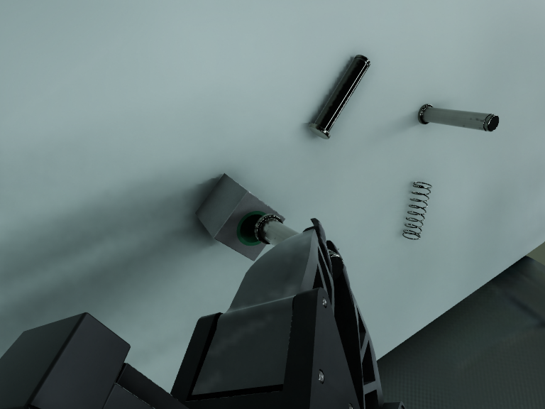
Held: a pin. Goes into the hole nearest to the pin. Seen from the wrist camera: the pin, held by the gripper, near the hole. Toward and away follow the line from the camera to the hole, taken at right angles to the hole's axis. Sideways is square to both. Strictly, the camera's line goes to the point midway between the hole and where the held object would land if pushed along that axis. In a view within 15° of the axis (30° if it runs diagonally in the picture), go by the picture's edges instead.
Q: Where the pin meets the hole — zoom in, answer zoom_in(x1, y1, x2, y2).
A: zoom_in(220, 190, 320, 290)
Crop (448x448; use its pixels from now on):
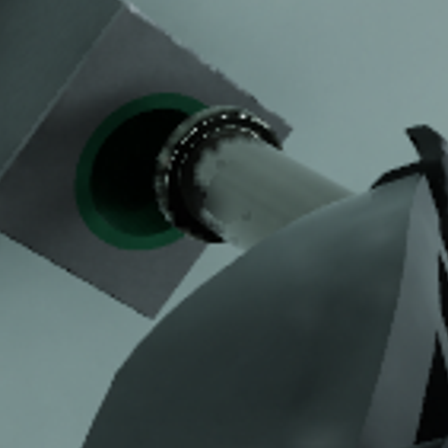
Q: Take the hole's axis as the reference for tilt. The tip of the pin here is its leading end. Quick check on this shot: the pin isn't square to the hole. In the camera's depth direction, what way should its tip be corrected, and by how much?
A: Toward the camera, 5.6°
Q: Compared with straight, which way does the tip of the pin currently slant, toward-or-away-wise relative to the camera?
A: Away from the camera
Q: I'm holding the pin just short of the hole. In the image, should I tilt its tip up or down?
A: Up
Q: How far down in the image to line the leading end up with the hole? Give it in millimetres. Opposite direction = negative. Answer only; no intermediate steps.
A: 5
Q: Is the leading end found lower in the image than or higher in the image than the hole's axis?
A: higher
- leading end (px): (215, 171)
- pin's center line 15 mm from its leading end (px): (273, 208)
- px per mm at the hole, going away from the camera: 6.5
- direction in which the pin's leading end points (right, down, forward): [-0.44, -0.21, 0.88]
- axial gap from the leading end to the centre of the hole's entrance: 16 mm
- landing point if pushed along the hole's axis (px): (162, 124)
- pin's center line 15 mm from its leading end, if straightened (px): (274, 223)
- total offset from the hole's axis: 7 mm
